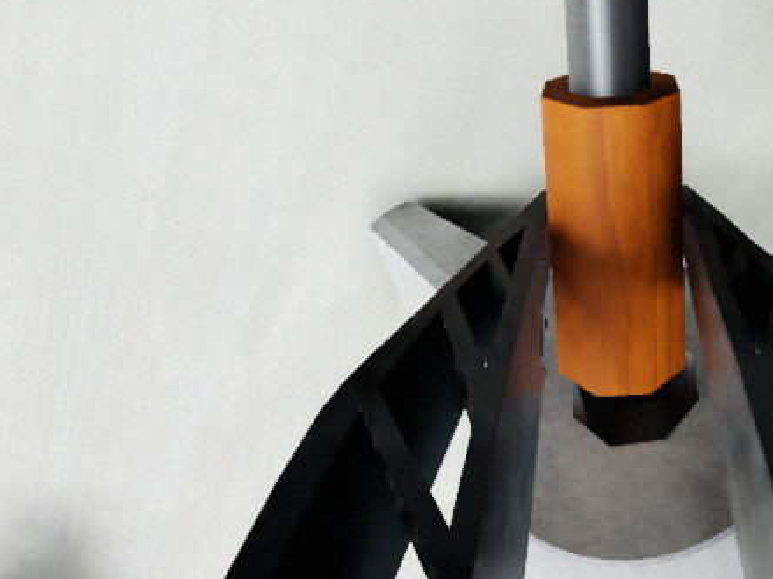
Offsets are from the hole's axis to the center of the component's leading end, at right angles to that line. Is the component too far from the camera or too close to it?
Too close to the camera, by 6.5 mm.
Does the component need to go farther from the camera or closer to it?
Farther from the camera, by 6.5 mm.
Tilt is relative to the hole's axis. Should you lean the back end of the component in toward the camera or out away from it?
toward
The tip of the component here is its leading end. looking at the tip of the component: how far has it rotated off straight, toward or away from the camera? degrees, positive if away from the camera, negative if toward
-14°
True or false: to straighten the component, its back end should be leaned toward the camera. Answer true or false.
true
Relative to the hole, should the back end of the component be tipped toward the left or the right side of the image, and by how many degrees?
Toward the left side, 10 degrees
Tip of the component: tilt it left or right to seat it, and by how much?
Right by 10°
